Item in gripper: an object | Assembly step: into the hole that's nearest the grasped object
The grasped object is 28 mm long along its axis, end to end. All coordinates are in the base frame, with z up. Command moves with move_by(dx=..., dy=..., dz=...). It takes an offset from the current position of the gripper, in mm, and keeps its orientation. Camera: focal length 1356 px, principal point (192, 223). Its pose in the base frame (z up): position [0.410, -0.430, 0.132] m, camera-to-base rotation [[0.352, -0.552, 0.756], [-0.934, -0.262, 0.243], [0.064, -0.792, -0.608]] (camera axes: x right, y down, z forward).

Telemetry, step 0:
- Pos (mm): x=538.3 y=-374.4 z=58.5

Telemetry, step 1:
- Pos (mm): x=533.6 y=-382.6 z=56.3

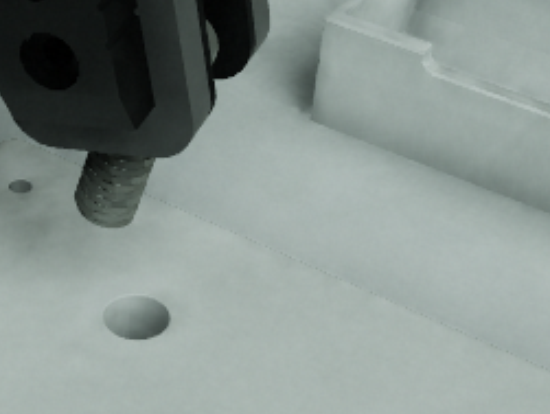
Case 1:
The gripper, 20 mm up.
move_by(dx=0.0, dy=0.0, dz=20.0)
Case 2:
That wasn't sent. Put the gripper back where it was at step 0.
move_by(dx=4.7, dy=8.2, dz=2.2)
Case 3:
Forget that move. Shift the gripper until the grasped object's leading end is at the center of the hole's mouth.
move_by(dx=0.4, dy=-4.8, dz=-16.7)
